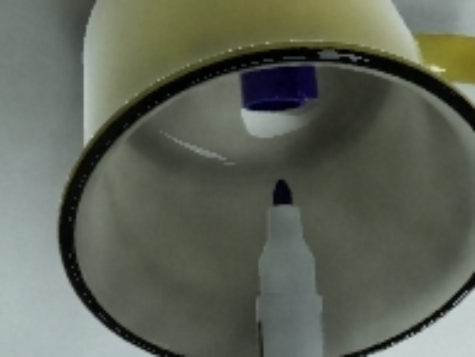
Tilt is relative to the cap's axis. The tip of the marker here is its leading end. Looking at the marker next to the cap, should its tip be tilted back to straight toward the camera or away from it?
Its tip should be tilted back toward the camera.

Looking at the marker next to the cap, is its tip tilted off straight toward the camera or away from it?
Its tip is tilted off away from the camera.

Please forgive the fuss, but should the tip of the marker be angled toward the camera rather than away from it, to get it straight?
Yes
